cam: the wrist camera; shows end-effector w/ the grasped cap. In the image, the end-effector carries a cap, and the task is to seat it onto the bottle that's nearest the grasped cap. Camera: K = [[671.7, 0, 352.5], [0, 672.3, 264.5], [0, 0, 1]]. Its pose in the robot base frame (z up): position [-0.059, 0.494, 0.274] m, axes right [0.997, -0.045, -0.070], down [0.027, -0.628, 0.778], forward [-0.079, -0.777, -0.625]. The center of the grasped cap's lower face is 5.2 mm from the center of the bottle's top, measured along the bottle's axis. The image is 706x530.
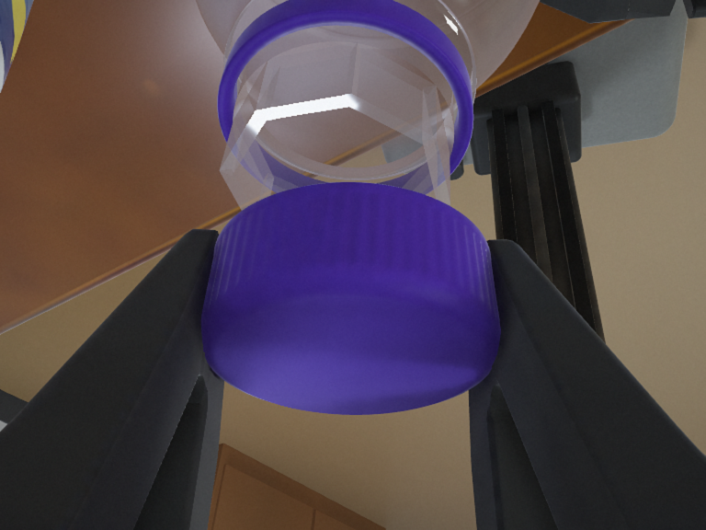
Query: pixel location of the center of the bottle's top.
[336, 188]
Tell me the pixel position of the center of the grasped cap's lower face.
[352, 269]
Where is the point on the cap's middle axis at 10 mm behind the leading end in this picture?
[350, 353]
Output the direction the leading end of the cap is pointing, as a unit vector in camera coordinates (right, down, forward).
[0.02, -0.84, 0.55]
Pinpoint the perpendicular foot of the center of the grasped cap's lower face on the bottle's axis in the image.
[331, 224]
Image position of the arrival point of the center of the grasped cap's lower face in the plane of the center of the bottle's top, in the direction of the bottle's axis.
[355, 233]
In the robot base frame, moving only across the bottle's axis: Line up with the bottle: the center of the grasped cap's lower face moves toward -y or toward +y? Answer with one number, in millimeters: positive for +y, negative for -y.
+7.1
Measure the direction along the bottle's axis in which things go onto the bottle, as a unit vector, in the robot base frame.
[0.00, 0.00, -1.00]
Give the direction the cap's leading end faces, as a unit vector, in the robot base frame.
[-0.05, 0.10, -0.99]
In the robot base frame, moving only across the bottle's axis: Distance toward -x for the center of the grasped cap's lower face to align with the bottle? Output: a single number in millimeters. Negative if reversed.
+1.7
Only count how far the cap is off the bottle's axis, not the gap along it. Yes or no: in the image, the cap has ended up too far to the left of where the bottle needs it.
No
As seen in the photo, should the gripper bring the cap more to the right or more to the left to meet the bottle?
It should bring it more to the left.
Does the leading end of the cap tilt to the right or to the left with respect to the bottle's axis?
Left
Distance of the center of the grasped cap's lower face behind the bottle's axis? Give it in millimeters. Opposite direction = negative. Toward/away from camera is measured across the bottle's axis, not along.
+6.8
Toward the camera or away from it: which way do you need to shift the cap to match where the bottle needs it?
Toward
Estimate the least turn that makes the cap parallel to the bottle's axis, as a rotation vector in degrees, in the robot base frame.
[-6, -3, 0]
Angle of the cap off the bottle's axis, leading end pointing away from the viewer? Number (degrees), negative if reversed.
-5
